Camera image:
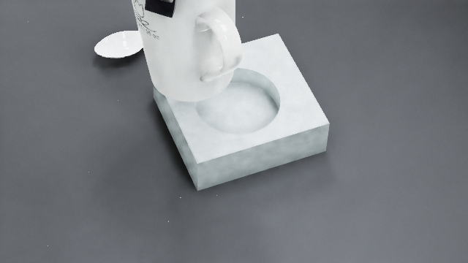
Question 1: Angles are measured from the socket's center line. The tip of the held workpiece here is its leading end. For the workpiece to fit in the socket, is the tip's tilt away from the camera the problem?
No

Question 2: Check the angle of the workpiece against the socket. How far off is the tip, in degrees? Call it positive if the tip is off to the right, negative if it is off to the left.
+4°

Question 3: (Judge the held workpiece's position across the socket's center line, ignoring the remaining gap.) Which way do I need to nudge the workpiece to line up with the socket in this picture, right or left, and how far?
Right, 38 mm

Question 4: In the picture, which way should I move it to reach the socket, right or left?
right
